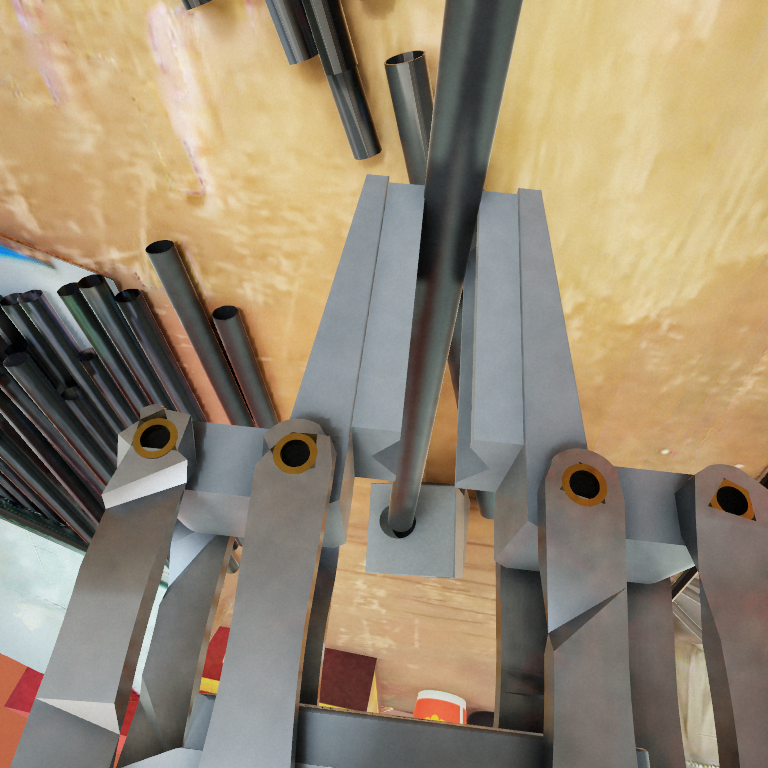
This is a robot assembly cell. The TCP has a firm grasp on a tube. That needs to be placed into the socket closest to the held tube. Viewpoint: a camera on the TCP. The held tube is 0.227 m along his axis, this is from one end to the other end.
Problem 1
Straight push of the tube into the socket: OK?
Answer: Not yet. Swing the tube's rear end 14.2° to the left and 17.0° toward the bottom of the picture, pivoting on its leading end. Then push it straight in.
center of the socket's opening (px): (397, 520)
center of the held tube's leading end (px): (400, 521)
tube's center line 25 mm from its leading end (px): (403, 499)
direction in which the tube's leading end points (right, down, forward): [-0.03, 0.58, 0.81]
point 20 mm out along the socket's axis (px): (388, 517)
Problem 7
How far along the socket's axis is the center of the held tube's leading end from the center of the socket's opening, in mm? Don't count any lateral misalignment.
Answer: Can't tell exactly when looking along the axis: roughly 0 to 22 mm. A look from the side would help.
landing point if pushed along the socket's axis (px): (401, 521)
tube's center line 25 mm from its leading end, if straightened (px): (388, 516)
